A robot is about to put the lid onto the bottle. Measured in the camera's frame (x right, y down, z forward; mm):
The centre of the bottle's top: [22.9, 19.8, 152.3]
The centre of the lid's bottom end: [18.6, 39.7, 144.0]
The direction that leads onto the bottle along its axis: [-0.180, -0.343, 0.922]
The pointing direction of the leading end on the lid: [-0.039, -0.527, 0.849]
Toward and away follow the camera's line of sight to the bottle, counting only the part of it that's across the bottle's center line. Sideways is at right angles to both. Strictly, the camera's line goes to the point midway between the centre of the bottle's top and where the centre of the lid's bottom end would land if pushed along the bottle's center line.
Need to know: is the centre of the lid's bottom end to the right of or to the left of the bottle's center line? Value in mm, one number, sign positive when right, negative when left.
-13.5
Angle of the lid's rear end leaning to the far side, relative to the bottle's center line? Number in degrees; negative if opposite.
6.3
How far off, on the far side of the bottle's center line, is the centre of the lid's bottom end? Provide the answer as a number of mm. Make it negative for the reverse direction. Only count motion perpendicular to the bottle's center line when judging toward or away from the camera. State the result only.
10.5
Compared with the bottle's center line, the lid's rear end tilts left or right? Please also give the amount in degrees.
left, 12.4 deg
